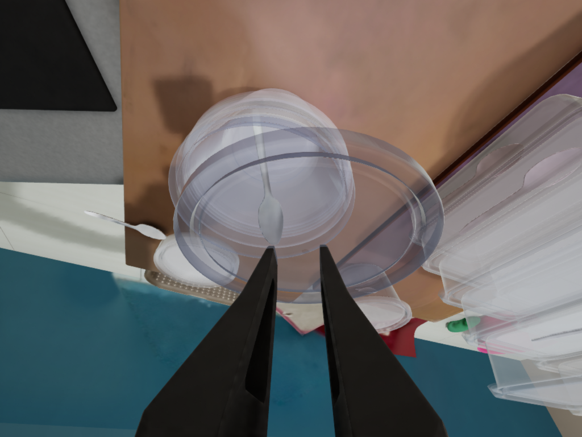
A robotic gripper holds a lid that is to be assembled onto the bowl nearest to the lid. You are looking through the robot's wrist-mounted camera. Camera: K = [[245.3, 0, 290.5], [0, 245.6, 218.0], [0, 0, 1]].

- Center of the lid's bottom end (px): (305, 241)
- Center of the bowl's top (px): (263, 207)
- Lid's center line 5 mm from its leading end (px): (305, 249)
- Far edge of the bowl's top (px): (263, 259)
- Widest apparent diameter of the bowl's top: 188 px
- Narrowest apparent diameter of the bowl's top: 140 px
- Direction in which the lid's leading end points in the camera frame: [0.02, -0.75, 0.66]
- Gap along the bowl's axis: 38 mm
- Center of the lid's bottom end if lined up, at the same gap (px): (255, 256)
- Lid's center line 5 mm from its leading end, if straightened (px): (305, 249)
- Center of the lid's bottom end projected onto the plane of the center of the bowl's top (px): (303, 190)
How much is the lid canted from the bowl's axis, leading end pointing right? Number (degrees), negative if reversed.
0
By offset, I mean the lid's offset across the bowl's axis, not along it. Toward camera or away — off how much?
16 mm toward the camera.
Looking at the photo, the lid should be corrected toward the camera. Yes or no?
No
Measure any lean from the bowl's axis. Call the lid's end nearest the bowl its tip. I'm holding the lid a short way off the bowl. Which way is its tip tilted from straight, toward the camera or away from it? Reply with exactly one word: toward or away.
toward
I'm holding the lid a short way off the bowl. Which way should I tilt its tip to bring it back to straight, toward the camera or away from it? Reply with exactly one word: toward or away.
away
